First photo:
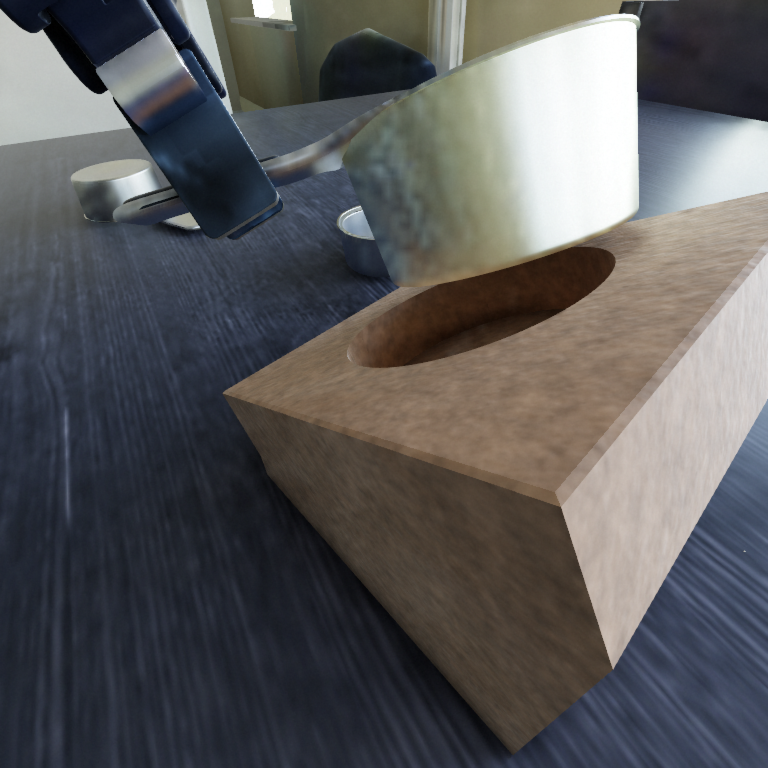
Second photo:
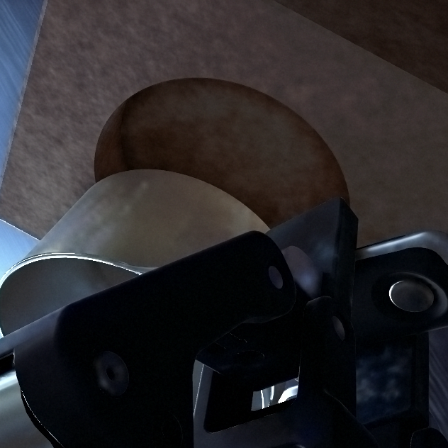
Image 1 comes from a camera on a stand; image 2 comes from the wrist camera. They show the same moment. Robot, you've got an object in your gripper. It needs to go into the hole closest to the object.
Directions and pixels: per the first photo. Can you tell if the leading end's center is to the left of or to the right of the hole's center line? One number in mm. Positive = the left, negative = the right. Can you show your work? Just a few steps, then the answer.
Leading end at (504, 248), hole at (467, 301)
Gap along the axis ≈ 7.9 mm
Pushed straight in, it lands at (511, 271)
Its miss has a component of 50.6 px to the right
Scale that way ≈ 3.19 px/mm
Offset = 50.6 / 3.19 = 15.9 mm
Final answer: -15.9
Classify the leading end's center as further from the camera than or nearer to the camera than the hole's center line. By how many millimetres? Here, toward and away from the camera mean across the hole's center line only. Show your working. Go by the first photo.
The first photo: leading end at (504, 248), hole at (467, 301)
The second photo: leading end at (182, 263), hole at (215, 199)
Let g be the gap along the axis, d the offset away from the first photo's camera, and s the offset to the right in the first photo
s ≈ 15.9 mm
In the first photo it looks 12.1 mm out along the axis: 0.97 g + 0.26 d - 0.01 s = 12.1
In the second photo it looks 0.0 mm across the axis (right is positive): 0.66 d - 0.75 s = 0.0
Solving: g = 7.8 mm, d = 18.1 mm
Final answer: further, 18.1 mm
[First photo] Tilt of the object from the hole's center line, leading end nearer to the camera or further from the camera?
nearer
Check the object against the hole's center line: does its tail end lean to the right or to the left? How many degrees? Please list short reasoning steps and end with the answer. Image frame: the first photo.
Leading end at (504, 248)
30 mm back along its center line: (483, 153)
If it were straight, that would be at (477, 155)
The difference has a component of 7.3 px to the right
At about 3.45 px/mm, that's 7.3 / 3.45 = 2.1 mm
Its tail end leans asin(2.1 / 30) = 4° that way, so its leading end points to the left
Final answer: right, 4°
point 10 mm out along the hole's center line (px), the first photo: (457, 271)
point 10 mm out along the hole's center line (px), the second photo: (205, 218)
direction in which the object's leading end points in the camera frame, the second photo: [0.40, -0.67, 0.62]
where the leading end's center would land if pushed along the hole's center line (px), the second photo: (189, 248)
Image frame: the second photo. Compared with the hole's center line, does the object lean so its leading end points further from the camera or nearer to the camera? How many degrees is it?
nearer, 5°
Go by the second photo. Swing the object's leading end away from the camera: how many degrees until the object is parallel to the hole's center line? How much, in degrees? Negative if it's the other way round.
5
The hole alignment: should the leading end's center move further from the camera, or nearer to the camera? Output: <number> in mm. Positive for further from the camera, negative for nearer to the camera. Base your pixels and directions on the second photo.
-24.1
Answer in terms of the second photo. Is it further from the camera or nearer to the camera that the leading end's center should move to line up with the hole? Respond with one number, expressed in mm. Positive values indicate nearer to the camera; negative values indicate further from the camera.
24.1
